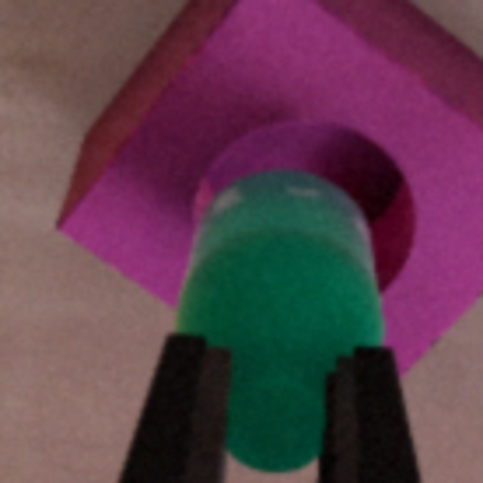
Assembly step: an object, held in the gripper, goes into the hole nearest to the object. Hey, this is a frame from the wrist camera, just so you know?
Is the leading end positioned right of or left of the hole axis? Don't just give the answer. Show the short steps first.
Leading end at (282,245), hole at (304,224)
Gap along the axis ≈ 14.0 mm
Pushed straight in, it lands at (284,201)
Its miss has a component of 20.6 px left
Scale that way ≈ 7.09 px/mm
Offset = 20.6 / 7.09 = 2.9 mm
Final answer: Left
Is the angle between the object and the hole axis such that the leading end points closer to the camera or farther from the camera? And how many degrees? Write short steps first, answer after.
If it were straight, the object would be seen about 26° from end-on
It's seen about 30° from end-on
Its back end leans 30 - 26 = 4° farther from the camera, so its leading end points closer to the camera
Final answer: Closer, 4°
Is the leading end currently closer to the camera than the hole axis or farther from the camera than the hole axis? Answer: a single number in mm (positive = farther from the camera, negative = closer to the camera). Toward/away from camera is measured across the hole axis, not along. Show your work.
Leading end at (282,245), hole at (304,224)
Gap along the axis ≈ 14.0 mm
Pushed straight in, it lands at (284,201)
Its miss has a component of 21.8 px closer to the camera
Scale that way ≈ 6.46 px/mm
Offset = 21.8 / 6.46 = 3.4 mm
Final answer: -3.4
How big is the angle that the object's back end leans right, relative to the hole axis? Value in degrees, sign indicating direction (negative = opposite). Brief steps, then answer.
Leading end at (282,245)
30 mm back along its center line: (277,374)
If it were straight, that would be at (278,358)
The difference has a component of 0.8 px left
At about 8.52 px/mm, that's 0.8 / 8.52 = 0.1 mm
Its back end leans asin(0.1 / 30) = 0° that way
Final answer: 0
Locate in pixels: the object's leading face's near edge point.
(284,166)
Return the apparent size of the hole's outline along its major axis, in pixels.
223 px
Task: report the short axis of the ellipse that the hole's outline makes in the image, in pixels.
201 px
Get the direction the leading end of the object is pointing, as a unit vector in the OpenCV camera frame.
[0.04, -0.57, 0.82]
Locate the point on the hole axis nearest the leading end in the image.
(303,268)
